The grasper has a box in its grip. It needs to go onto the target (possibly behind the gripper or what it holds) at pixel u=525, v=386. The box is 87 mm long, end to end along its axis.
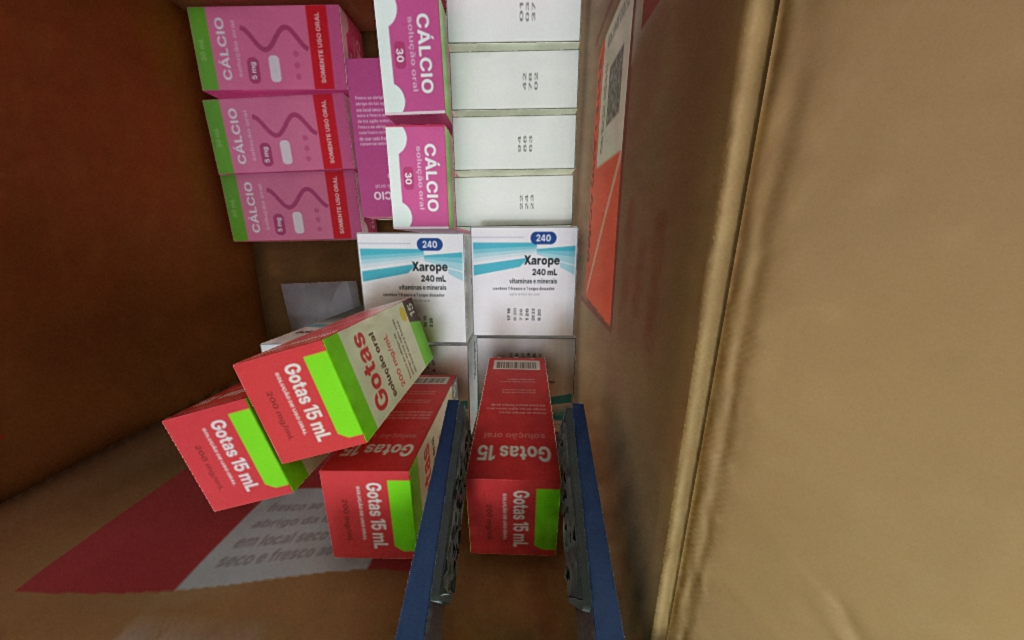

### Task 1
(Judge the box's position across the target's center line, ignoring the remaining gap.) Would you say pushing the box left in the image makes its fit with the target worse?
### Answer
Yes

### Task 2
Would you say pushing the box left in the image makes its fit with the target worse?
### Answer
Yes

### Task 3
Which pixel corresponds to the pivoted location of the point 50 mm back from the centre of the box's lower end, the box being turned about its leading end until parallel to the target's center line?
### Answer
(515, 431)

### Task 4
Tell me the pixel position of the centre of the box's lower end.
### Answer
(516, 385)

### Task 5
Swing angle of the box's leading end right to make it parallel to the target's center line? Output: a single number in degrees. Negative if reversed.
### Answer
0

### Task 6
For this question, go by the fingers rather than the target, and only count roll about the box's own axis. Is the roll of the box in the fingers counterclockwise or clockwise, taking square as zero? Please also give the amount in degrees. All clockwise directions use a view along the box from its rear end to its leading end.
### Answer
counterclockwise, 1 deg

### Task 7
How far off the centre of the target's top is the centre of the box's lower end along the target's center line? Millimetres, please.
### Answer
5.1 mm

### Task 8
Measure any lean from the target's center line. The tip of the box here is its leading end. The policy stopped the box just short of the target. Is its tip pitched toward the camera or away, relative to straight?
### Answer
Its tip is pitched toward the camera.

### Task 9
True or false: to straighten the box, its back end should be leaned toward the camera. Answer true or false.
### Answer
true

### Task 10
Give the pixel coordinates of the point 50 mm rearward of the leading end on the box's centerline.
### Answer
(515, 444)

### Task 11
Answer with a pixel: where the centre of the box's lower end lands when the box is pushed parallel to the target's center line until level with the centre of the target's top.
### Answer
(516, 382)

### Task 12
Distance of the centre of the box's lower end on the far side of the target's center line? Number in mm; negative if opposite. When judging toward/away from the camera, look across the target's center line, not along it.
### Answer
-3.0

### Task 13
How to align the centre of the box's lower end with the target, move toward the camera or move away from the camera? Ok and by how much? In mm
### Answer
away, 3.0 mm

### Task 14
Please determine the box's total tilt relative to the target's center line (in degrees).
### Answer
9 deg
